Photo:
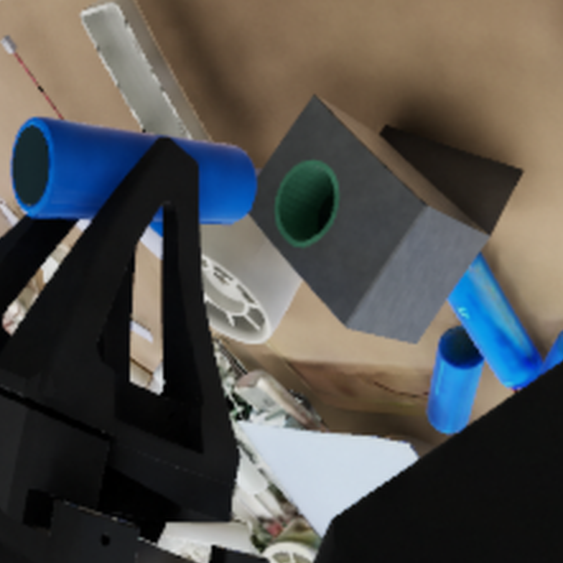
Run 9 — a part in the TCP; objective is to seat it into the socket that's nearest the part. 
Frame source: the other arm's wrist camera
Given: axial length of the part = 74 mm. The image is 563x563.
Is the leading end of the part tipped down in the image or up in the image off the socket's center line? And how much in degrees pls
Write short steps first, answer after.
Leading end at (232, 185)
50 mm back along its center line: (104, 174)
If it were straight, that would be at (111, 126)
The difference has a component of 45.5 px down in the image
At about 4.05 px/mm, that's 45.5 / 4.05 = 11.2 mm
Its tail end leans asin(11.2 / 50) = 13° that way, so its leading end points up in the image
Final answer: up, 13°
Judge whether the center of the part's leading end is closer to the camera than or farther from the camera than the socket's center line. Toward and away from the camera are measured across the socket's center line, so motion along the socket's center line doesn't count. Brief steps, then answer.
Leading end at (232, 185), socket at (305, 203)
Gap along the axis ≈ 26.7 mm
Pushed straight in, it lands at (287, 209)
Its miss has a component of 15.7 px farther from the camera
Scale that way ≈ 2.29 px/mm
Offset = 15.7 / 2.29 = 6.9 mm
Final answer: farther
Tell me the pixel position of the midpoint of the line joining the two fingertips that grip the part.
(152, 146)
